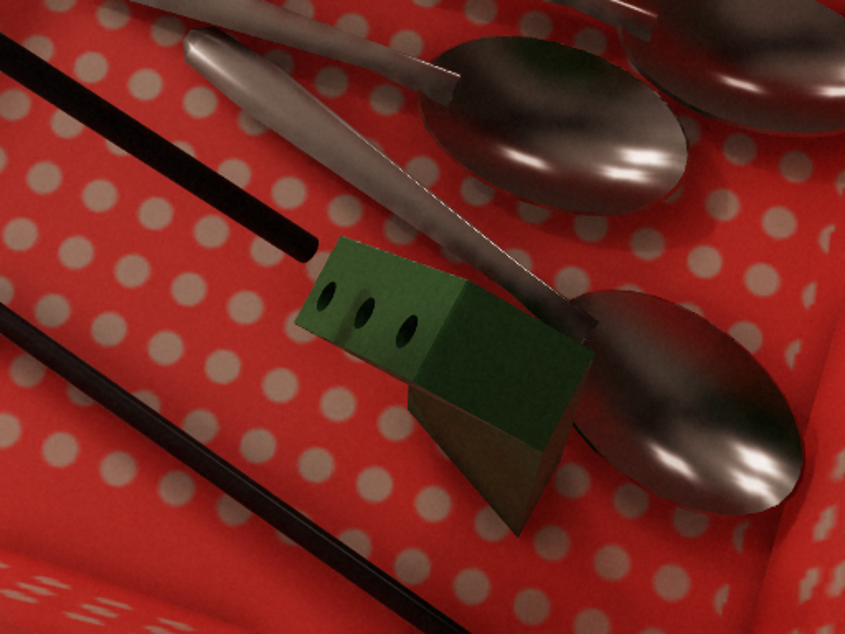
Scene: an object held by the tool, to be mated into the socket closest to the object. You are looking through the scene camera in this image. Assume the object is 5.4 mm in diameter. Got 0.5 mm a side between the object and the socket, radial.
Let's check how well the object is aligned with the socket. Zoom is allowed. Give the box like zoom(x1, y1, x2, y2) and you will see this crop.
zoom(180, 120, 440, 380)
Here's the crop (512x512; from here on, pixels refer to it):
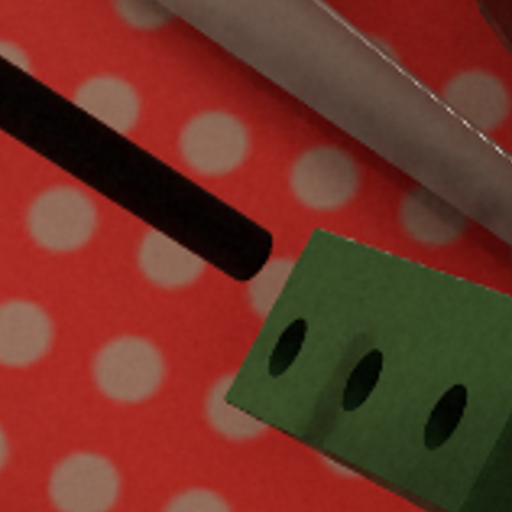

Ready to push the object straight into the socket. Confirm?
No. Swing the object's rear end 3° down in the image and 8° away from the camera, pivoting on its leading end. Move the object 5.0 mm down in the image and 3.1 mm towards the camera. Then push it straight in.
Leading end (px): [254, 257]
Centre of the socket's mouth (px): [362, 380]
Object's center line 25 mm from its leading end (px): [40, 118]
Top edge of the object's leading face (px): [270, 231]
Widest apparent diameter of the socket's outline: 70 px
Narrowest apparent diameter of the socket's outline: 27 px
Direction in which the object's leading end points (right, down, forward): [0.72, 0.46, 0.52]
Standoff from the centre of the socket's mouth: 13.7 mm
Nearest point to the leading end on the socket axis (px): [238, 311]
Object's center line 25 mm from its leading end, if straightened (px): [20, 125]
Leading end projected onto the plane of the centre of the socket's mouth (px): [377, 326]
